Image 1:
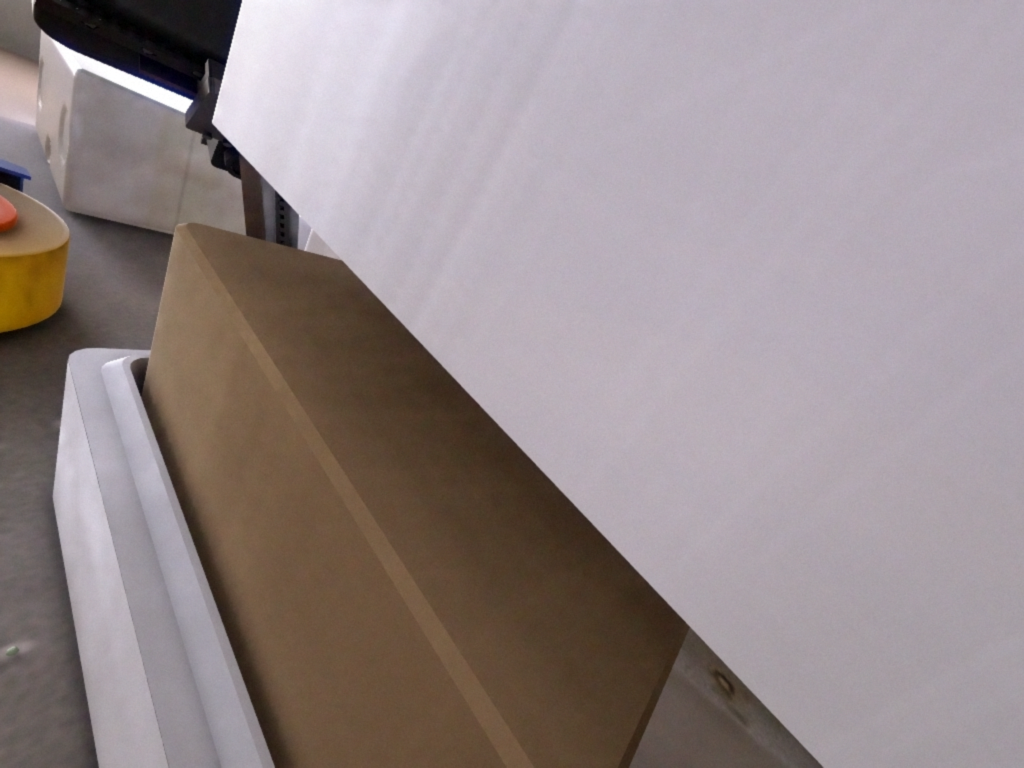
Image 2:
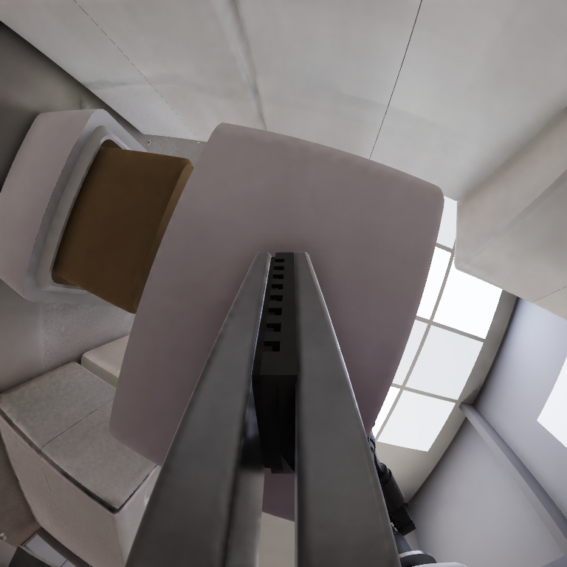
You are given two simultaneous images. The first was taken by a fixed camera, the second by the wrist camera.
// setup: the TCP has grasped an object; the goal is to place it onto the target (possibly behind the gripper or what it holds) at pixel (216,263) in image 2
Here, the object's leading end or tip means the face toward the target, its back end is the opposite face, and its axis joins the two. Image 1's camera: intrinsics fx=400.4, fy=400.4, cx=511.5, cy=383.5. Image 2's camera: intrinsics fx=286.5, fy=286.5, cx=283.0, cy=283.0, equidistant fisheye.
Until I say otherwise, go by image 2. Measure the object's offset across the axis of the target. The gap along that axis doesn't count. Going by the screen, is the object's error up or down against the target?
The error is down on the screen.

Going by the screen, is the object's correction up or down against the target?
The correction is up on the screen.

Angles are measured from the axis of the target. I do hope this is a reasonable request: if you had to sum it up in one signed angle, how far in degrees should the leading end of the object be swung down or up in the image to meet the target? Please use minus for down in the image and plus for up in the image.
-2°

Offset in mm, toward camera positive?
22.8 mm

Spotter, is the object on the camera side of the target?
Yes
